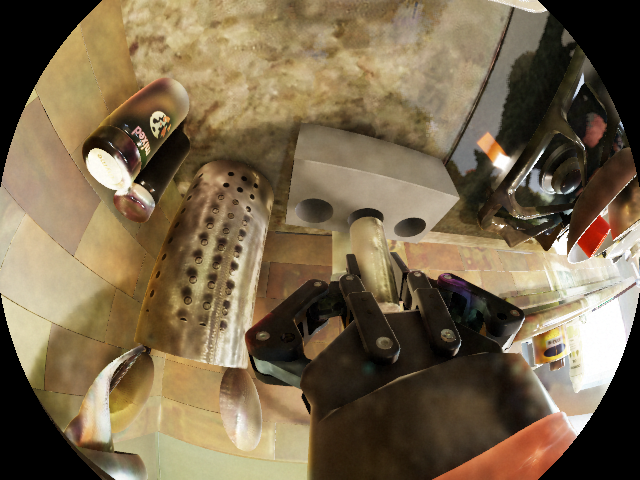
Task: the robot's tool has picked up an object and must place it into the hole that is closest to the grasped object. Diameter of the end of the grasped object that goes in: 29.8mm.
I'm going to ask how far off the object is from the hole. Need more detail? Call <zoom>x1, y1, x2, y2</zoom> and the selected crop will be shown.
<zoom>280, 160, 440, 320</zoom>
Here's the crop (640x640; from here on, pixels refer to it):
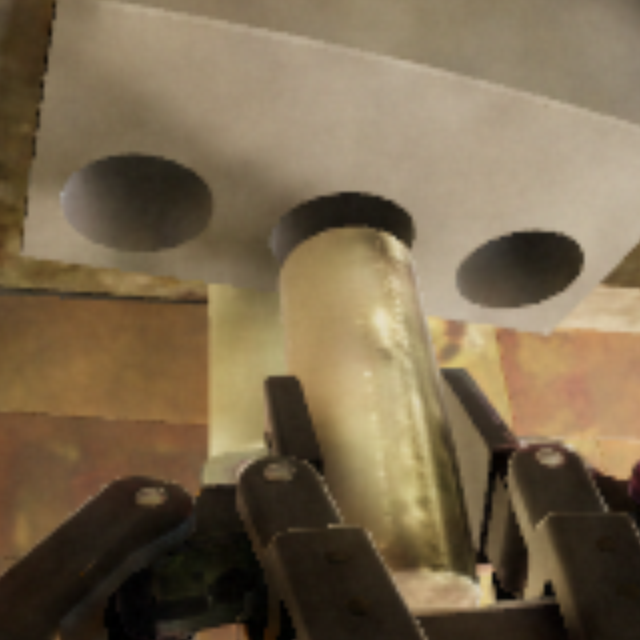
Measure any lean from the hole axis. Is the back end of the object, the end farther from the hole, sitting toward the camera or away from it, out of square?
Toward the camera
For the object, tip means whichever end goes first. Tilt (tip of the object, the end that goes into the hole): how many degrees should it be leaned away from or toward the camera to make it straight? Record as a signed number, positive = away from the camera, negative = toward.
-10°
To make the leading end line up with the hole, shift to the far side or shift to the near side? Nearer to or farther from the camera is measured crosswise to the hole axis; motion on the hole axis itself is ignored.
Near side
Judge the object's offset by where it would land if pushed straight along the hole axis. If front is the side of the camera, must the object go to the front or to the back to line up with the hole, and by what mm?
To the front, 4.1 mm.
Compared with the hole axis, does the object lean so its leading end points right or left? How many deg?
3° left
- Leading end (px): (346, 276)
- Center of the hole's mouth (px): (343, 239)
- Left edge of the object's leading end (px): (279, 286)
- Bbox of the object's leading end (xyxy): [279, 224, 413, 323]
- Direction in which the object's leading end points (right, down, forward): [0.03, -0.72, 0.69]
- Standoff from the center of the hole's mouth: 7.0 mm
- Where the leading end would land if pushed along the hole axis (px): (344, 251)
